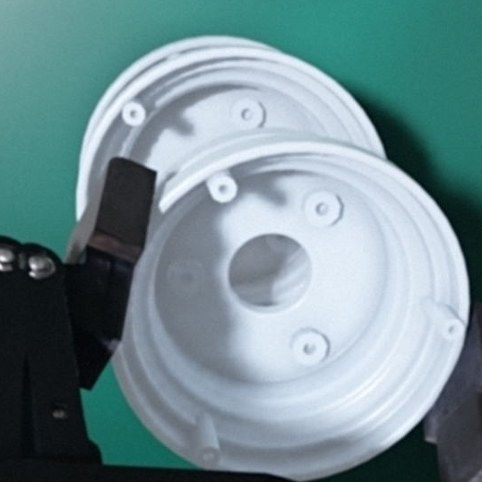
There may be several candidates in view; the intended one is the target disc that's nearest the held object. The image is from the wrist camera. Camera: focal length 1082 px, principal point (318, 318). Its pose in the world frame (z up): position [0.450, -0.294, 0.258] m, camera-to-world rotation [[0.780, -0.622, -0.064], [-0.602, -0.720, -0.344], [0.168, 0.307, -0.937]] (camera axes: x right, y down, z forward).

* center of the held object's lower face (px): (267, 267)
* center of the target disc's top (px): (238, 210)
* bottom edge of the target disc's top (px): (242, 360)
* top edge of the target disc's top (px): (234, 46)
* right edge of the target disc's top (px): (394, 204)
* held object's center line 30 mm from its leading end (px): (297, 329)
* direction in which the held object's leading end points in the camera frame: [-0.20, -0.37, 0.91]
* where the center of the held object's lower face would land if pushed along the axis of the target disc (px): (262, 257)
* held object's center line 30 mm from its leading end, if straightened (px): (290, 317)
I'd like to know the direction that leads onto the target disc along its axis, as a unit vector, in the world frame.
[0.00, 0.00, -1.00]
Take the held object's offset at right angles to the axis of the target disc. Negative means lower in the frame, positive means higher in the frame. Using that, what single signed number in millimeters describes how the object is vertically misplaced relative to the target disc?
-9.4 mm
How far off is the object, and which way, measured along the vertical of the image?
9.4 mm toward the bottom
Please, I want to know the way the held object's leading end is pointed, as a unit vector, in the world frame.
[0.02, 0.08, -1.00]
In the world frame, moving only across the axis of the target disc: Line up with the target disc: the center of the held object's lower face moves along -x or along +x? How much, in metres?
+x, 0.0022 m
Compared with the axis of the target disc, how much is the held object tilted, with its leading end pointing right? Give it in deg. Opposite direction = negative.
-2
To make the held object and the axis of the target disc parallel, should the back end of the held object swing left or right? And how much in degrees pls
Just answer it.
left, 2°
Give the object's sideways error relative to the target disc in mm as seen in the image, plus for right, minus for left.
+4.5 mm
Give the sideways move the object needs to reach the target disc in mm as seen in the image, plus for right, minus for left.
-4.5 mm
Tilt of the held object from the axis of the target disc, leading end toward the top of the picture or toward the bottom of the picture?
up
